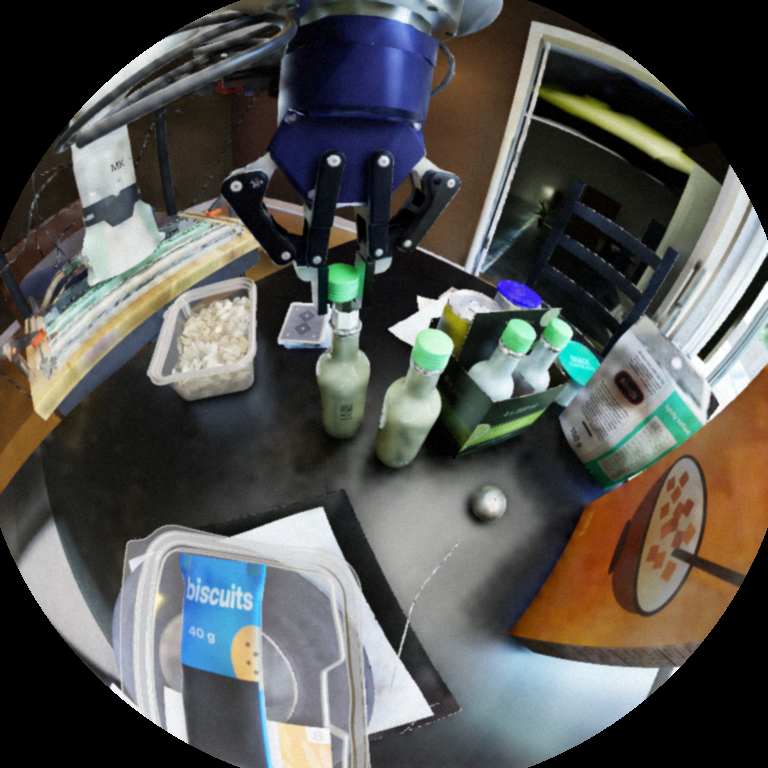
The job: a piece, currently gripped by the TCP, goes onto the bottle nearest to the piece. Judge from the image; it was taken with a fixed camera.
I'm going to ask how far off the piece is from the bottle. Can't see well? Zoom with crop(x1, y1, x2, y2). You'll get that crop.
crop(300, 260, 400, 360)
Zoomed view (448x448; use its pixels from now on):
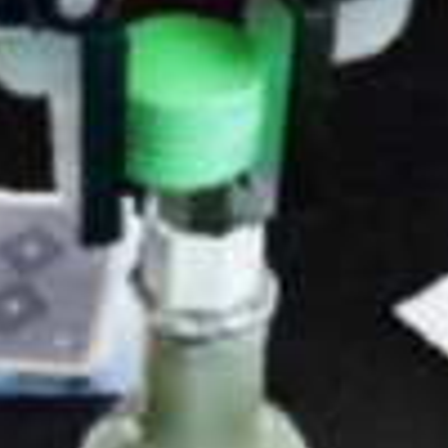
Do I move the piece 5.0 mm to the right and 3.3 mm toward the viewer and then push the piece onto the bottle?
No. Tilt the piece's top 5 degrees away from the viewer, pivoting on its bottom. Then make that move, and guide it straight on.
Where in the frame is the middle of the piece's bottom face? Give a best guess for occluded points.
[176, 144]
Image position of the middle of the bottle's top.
[205, 205]
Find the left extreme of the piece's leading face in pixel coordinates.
[95, 141]
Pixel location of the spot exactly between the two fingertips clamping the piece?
[179, 193]
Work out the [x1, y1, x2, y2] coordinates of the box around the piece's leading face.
[95, 96, 257, 196]
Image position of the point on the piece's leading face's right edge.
[257, 148]
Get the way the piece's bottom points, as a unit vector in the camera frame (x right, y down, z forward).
[-0.16, 0.54, 0.82]
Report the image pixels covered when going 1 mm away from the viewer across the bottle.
3.7
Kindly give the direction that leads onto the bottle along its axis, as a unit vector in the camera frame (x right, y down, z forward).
[-0.13, 0.62, 0.78]
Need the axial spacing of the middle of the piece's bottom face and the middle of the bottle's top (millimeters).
9.4
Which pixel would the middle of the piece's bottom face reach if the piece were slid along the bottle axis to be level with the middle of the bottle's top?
[174, 192]
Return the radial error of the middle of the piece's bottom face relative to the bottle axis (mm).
6.0
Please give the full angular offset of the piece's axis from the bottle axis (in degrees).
5
